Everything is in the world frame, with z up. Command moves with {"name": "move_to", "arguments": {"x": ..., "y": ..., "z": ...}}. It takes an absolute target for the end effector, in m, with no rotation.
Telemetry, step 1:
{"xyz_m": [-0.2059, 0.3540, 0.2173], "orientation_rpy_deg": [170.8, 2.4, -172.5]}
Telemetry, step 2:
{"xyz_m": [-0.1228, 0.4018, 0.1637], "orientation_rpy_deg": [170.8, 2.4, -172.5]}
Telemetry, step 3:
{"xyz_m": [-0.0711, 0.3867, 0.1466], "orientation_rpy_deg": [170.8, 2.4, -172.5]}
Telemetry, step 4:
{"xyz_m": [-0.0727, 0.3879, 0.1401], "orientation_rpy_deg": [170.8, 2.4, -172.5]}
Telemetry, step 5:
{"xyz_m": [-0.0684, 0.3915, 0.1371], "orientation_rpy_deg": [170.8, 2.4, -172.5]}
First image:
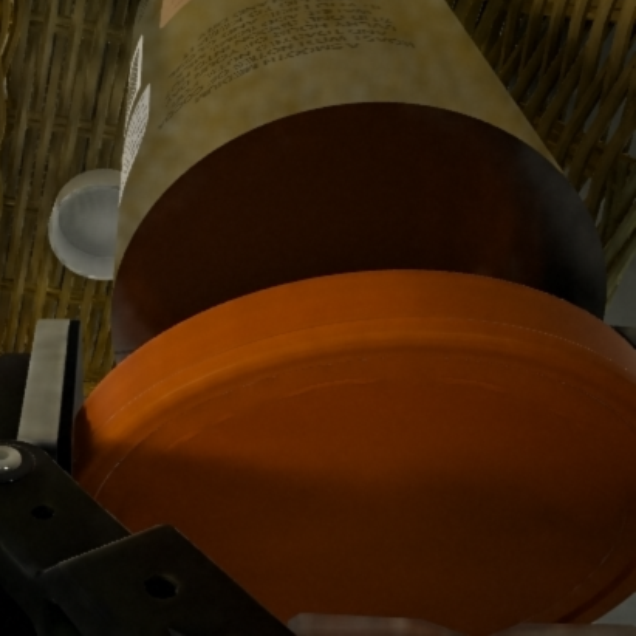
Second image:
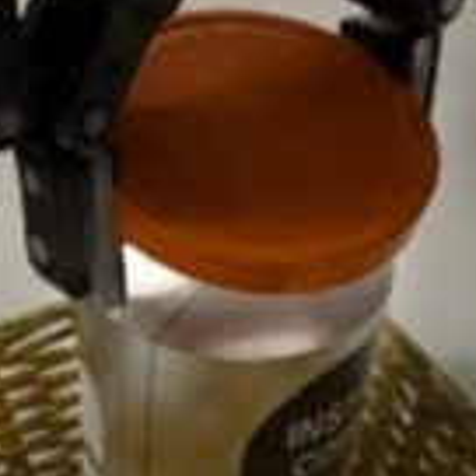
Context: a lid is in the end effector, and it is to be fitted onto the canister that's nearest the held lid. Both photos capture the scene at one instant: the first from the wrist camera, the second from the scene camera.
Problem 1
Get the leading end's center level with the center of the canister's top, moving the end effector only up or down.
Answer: {"name": "move_to", "arguments": {"x": -0.0684, "y": 0.3915, "z": 0.1076}}
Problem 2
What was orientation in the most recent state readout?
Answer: [170.8, 2.4, -172.5]
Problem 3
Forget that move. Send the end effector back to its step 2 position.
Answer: {"name": "move_to", "arguments": {"x": -0.1228, "y": 0.4018, "z": 0.1637}}
